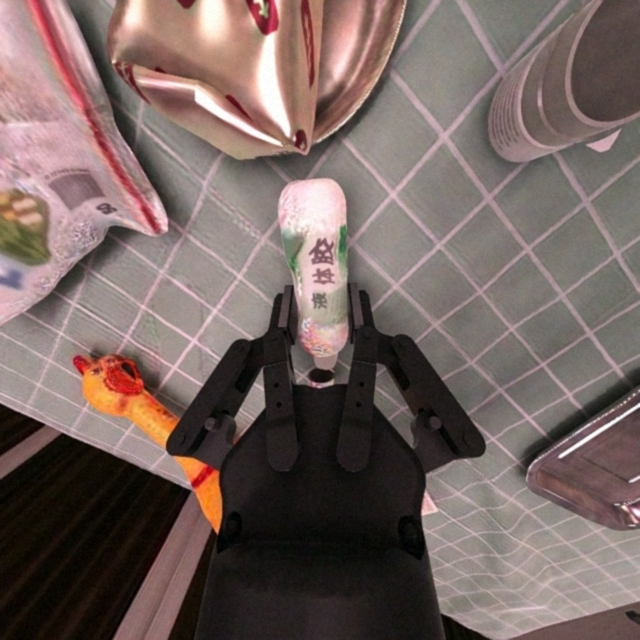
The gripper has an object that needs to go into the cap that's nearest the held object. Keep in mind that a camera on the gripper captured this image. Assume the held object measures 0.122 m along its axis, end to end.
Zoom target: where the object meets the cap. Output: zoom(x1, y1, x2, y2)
zoom(260, 270, 390, 400)
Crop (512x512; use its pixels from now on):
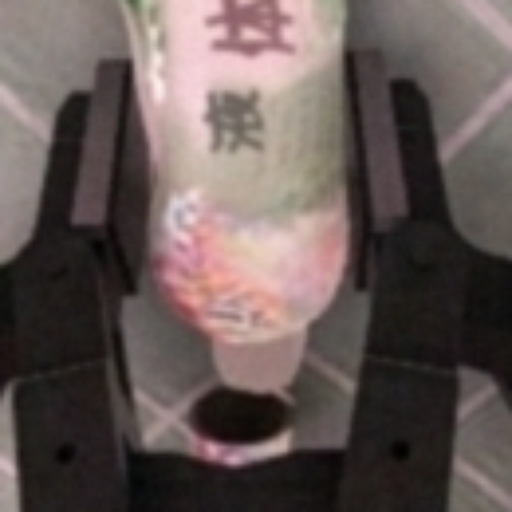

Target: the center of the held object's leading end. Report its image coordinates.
[261, 363]

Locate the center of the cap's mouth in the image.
[241, 413]

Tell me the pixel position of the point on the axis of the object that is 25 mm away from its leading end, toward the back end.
[251, 255]

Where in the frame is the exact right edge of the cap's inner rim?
[287, 412]

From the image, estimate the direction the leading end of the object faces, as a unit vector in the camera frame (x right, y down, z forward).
[0.09, 0.89, 0.45]

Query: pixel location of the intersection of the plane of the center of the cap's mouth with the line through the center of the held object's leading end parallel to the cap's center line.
[262, 421]

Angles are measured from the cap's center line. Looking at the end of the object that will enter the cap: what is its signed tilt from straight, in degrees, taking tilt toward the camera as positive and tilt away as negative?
-3.6°

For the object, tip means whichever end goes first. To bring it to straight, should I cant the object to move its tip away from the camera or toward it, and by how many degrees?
Tip toward the camera, 3.6°

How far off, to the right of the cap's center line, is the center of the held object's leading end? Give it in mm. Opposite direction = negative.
4

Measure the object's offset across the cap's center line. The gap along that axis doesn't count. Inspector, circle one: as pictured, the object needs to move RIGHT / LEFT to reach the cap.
Left

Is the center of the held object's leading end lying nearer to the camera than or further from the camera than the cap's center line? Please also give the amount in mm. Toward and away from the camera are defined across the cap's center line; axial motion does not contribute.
Nearer, 3 mm

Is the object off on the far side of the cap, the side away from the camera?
No

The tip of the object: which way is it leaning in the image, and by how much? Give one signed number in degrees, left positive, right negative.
-3.7°

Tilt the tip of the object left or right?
Left

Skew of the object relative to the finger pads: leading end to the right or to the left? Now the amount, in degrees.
Right, 1.9°

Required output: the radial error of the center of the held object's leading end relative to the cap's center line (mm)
5 mm
